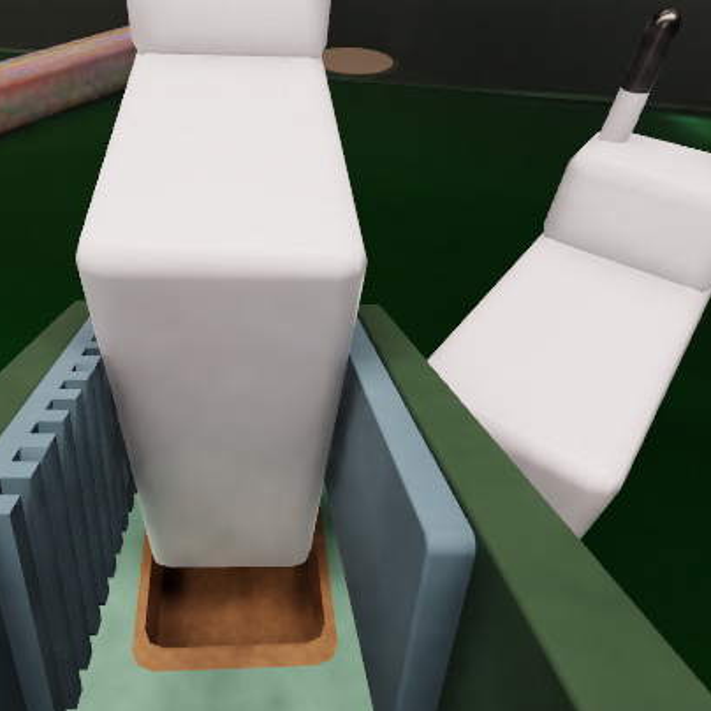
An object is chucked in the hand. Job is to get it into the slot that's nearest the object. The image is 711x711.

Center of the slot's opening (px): [234, 487]
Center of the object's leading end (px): [233, 435]
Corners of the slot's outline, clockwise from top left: [168, 378], [296, 376], [327, 642], [142, 649]
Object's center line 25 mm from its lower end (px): [231, 343]
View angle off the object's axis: 38°
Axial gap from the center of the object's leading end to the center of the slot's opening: 5 mm
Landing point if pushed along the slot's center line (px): [234, 451]
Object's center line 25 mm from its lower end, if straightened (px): [229, 338]
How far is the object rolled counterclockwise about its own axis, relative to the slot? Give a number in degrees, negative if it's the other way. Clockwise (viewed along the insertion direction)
-1
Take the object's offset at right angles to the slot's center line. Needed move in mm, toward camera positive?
9 mm
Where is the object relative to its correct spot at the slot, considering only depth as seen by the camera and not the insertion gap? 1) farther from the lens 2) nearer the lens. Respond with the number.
1
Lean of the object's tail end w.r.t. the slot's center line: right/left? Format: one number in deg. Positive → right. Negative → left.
1
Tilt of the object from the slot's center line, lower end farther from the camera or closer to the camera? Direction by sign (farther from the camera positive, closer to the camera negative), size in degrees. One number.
3
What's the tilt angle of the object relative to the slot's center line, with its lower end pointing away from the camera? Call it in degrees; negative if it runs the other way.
3
